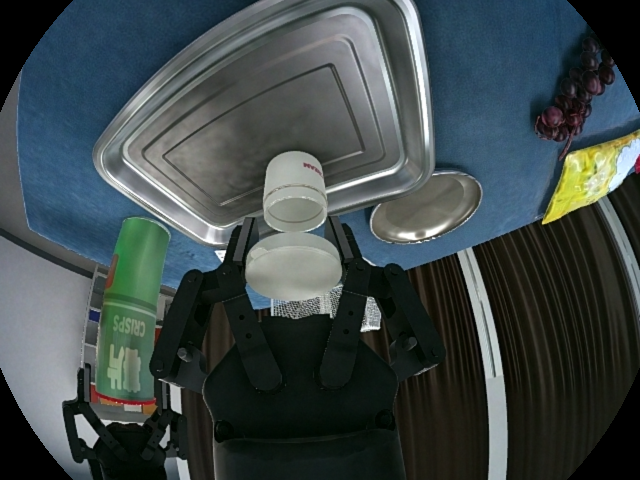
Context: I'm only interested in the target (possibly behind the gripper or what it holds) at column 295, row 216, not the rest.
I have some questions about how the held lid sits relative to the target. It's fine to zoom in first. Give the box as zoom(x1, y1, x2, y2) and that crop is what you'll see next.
zoom(210, 120, 430, 340)
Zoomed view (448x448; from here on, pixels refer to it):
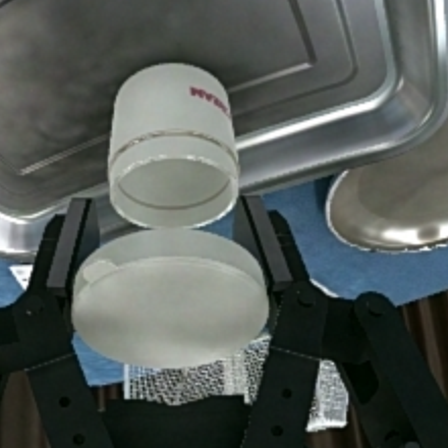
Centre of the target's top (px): (174, 196)
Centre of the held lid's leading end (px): (169, 293)
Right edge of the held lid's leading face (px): (263, 288)
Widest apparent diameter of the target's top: 130 px
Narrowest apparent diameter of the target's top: 75 px
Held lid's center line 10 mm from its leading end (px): (170, 323)
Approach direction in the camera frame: [-0.09, -0.87, 0.49]
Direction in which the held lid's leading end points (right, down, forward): [-0.11, -0.74, 0.66]
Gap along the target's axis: 42.7 mm
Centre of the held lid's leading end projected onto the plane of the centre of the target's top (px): (165, 172)
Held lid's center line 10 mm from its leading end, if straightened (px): (170, 327)

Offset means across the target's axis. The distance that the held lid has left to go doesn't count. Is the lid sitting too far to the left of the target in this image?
Yes

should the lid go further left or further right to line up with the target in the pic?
further right

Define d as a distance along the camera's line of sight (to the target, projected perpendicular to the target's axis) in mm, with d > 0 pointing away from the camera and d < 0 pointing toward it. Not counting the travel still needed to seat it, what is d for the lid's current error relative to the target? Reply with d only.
-14.2

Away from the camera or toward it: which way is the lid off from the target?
toward

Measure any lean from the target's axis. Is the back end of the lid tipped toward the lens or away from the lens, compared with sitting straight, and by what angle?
Toward the lens, 12.5°

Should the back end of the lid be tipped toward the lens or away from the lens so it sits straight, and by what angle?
Away from the lens, 12.5°
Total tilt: 12.5°
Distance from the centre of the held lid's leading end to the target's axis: 14.5 mm
